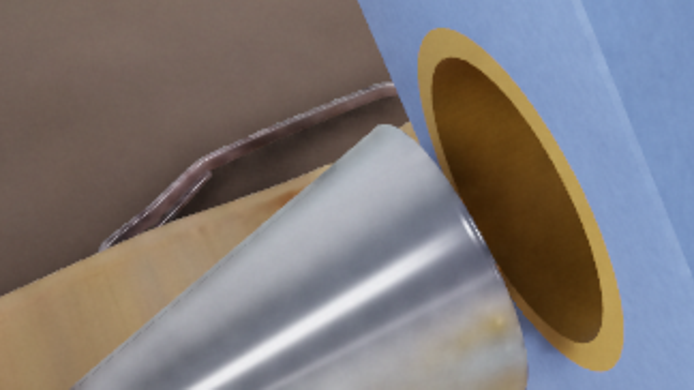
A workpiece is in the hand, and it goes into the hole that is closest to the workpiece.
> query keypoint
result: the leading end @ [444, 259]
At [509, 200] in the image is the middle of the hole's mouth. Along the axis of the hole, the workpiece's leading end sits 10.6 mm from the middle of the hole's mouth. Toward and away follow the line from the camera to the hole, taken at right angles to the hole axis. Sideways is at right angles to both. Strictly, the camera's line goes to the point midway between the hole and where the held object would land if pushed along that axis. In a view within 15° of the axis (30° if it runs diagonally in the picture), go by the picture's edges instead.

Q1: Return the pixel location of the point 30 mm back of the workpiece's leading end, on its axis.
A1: [258, 367]
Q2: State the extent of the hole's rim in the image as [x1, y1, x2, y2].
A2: [431, 56, 602, 343]
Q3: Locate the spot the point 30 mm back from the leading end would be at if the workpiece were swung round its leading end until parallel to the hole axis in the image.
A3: [257, 367]
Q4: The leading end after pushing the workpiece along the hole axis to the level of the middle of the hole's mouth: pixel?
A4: [501, 226]
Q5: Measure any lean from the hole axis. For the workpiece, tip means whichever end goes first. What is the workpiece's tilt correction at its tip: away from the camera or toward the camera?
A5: The tip needs 2° toward the camera.
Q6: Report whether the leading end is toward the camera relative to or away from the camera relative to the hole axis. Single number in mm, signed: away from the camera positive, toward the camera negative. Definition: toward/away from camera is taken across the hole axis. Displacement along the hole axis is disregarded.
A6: 10
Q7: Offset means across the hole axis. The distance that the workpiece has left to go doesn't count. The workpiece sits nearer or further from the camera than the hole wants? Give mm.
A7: Further, 10 mm.
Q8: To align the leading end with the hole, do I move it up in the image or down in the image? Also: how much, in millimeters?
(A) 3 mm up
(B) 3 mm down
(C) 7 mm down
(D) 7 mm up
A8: A
